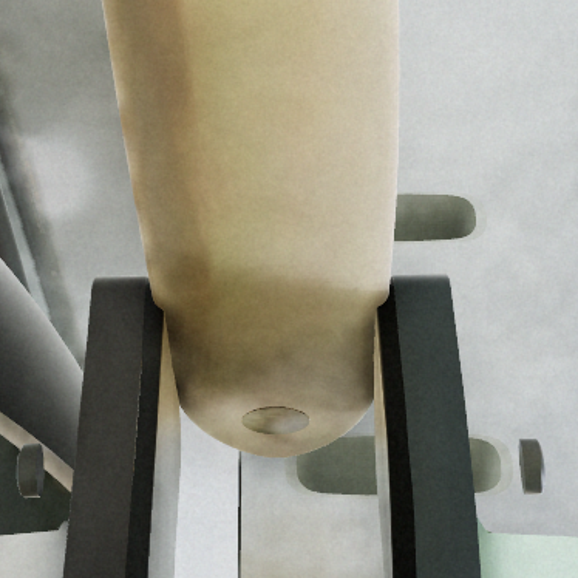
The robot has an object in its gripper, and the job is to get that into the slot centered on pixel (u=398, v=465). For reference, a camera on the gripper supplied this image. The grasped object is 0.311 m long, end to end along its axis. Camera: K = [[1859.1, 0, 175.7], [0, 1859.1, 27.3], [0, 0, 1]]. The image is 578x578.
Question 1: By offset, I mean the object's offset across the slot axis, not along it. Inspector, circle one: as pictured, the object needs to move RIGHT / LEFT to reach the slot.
Right
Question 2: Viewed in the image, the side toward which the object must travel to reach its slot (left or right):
Right
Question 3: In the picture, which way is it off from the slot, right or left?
left
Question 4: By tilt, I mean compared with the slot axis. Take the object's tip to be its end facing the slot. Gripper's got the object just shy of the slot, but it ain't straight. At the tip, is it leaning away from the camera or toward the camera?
Away
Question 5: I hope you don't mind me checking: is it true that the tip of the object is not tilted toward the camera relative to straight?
Yes
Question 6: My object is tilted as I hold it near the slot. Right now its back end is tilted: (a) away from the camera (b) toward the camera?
b
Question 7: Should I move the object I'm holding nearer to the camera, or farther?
I should move it farther.
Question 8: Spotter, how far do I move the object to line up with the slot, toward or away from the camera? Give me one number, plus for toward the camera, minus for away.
-4 mm
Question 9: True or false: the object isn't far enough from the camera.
True
